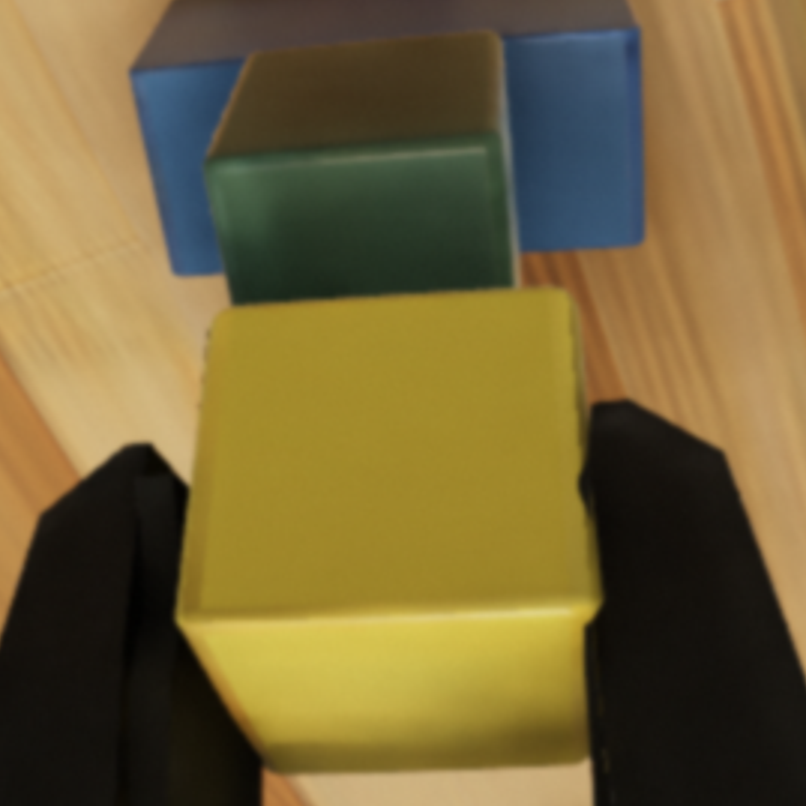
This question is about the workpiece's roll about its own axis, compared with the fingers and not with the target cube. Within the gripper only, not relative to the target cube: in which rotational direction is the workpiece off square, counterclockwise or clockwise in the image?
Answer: Clockwise
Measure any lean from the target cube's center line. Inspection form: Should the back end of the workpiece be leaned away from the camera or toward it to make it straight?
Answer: The back end should be leaned 18° toward the camera.
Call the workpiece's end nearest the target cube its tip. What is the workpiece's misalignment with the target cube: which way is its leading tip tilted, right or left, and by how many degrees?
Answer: Left, 4 degrees
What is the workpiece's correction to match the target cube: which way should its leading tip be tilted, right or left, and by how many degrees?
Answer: Right, 4 degrees
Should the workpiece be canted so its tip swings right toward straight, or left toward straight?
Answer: Right
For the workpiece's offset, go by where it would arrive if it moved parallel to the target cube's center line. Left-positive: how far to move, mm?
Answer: 5.0 mm
